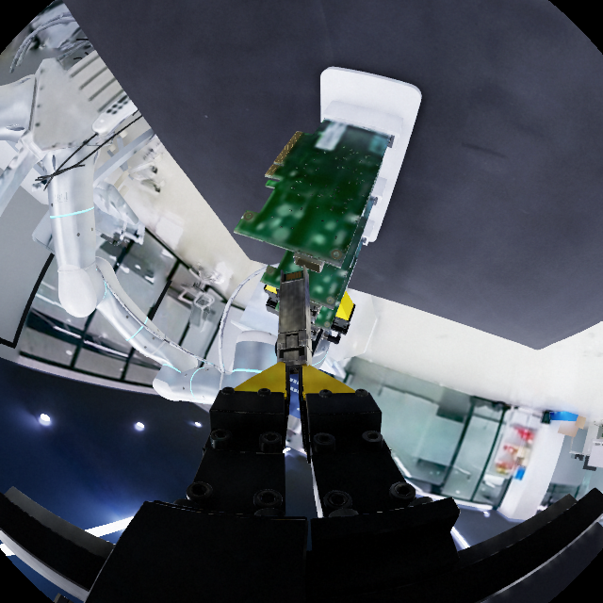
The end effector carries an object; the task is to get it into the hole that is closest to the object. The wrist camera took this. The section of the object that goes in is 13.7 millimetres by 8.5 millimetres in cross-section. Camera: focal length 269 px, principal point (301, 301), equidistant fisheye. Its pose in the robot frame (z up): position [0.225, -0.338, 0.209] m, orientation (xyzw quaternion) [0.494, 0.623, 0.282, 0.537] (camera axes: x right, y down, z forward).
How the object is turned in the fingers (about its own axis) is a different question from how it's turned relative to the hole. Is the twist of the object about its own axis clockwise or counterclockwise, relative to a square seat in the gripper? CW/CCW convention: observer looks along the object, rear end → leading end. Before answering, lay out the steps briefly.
Across its leading end, its midline runs from (282, 273) to (306, 268)
Square in the fingers, that would run from (282, 270) to (307, 271)
So it's rolled about 19° counterclockwise
Final answer: Counterclockwise
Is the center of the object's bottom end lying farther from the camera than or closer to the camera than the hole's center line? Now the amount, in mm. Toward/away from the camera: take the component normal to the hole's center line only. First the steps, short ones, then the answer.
Leading end at (294, 271), hole at (307, 264)
Gap along the axis ≈ 4.3 mm
Pushed straight in, it lands at (297, 264)
Its miss has a component of 3.9 px farther from the camera
Scale that way ≈ 0.71 px/mm
Offset = 3.9 / 0.71 = 5.5 mm
Final answer: 5.5 mm farther
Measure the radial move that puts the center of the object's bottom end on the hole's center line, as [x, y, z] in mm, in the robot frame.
[-4.2, 5.8, 0.0]
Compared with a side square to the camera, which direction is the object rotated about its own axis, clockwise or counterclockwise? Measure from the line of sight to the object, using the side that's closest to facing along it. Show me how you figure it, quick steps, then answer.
Across its leading end, its midline runs from (282, 273) to (306, 268)
Square to the camera, that would run from (282, 271) to (307, 271)
So it's rolled about 17° counterclockwise
Final answer: Counterclockwise
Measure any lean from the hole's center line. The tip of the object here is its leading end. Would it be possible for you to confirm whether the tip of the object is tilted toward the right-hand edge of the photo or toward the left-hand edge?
It is tilted toward the left-hand edge.
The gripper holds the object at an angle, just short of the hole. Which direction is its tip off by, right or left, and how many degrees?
Left, 19 degrees
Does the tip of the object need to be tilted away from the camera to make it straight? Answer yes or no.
no
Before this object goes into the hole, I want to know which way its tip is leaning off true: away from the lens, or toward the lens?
Away from the lens
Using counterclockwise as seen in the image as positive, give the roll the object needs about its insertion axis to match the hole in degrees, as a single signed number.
-15
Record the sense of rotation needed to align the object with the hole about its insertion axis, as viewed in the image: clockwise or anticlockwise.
clockwise
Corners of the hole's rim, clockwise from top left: (294, 256), (319, 264), (319, 272), (295, 264)
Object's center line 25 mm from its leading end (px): (294, 309)
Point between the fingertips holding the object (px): (294, 387)
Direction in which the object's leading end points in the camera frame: [-0.01, -0.81, 0.58]
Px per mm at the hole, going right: 1.9
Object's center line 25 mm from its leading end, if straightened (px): (275, 312)
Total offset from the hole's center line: 7.1 mm
